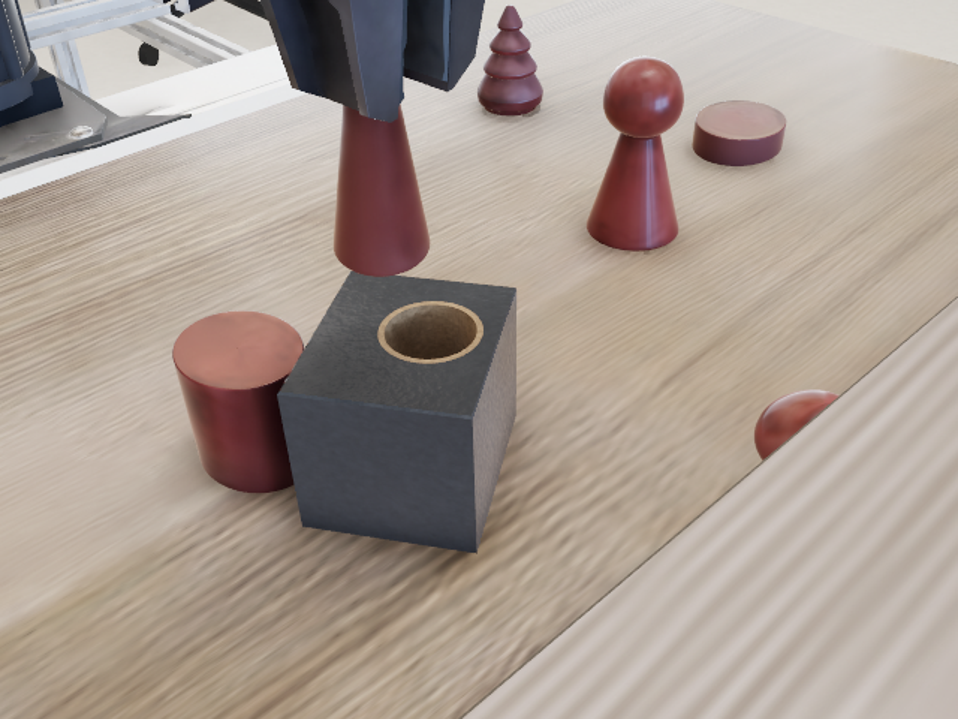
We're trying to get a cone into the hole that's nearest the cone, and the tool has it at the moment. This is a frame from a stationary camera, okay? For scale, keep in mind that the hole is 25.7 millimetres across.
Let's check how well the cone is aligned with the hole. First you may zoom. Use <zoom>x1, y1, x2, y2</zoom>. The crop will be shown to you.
<zoom>120, 0, 570, 450</zoom>
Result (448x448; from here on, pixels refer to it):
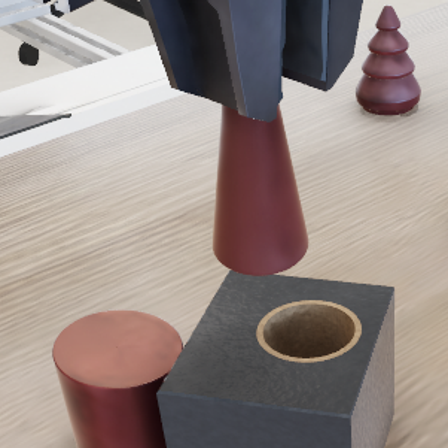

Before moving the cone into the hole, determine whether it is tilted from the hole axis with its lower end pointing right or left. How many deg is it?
1° left

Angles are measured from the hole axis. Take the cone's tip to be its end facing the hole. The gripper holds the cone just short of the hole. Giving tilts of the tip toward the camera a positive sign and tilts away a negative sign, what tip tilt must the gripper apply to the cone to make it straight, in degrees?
+10°

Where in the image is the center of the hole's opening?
[309, 329]

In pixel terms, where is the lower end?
[260, 243]

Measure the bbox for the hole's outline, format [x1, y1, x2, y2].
[262, 303, 355, 358]

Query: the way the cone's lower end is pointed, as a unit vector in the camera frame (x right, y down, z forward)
[-0.02, 0.67, 0.74]

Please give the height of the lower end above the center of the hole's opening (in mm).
28.6

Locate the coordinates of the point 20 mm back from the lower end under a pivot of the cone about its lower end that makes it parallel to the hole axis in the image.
[254, 173]

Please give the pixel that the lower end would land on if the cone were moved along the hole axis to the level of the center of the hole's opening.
[269, 333]

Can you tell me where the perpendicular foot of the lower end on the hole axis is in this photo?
[303, 240]
